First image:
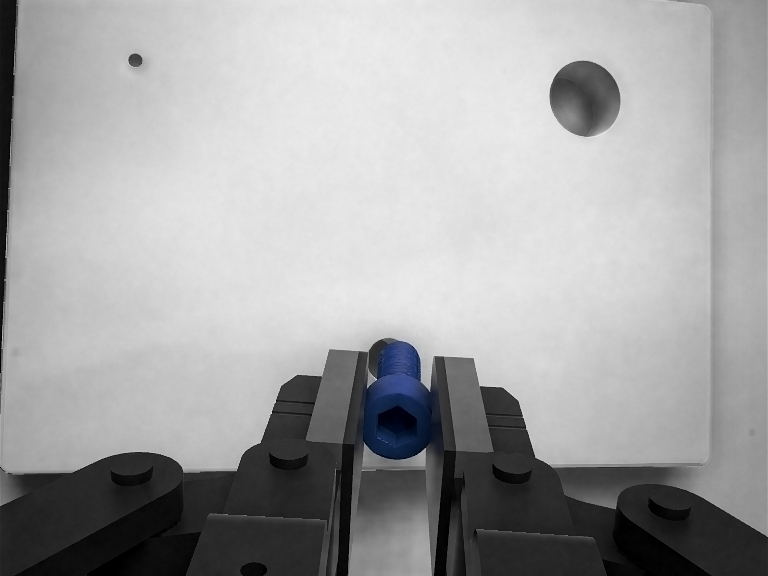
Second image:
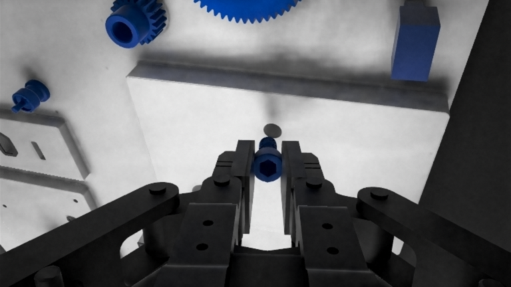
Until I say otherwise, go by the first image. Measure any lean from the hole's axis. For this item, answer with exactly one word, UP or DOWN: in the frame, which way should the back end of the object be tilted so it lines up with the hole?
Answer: UP
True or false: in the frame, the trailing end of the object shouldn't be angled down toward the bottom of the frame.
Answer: True
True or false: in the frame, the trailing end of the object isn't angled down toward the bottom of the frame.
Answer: False
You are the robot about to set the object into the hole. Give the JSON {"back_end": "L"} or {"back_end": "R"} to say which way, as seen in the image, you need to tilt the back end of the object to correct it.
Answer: {"back_end": "R"}
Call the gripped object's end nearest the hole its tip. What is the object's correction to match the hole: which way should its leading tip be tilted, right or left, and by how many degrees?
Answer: Left, 14 degrees
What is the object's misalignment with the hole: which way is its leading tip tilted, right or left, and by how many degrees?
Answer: Right, 14 degrees
